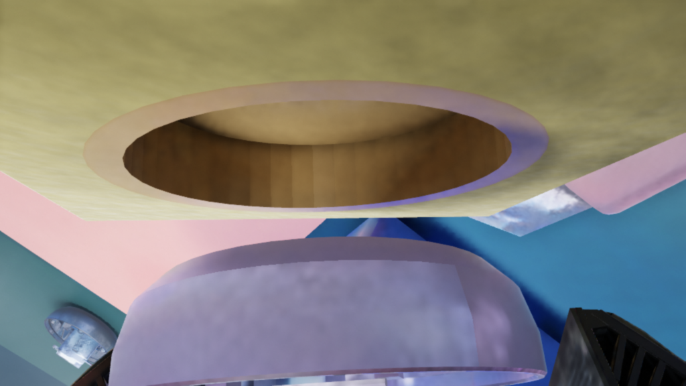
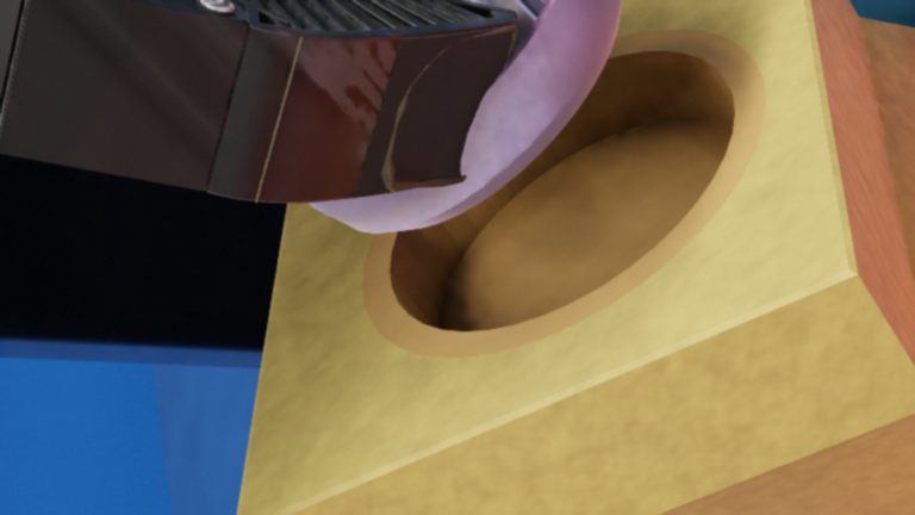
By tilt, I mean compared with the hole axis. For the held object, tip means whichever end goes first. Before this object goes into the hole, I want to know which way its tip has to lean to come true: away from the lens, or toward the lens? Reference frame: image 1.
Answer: Toward the lens
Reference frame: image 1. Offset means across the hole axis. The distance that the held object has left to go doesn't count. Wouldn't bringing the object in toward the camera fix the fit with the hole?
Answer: No
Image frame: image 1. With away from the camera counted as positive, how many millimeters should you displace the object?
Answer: 0.7 mm
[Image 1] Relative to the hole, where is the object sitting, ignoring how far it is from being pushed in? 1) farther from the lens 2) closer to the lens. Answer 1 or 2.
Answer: 2
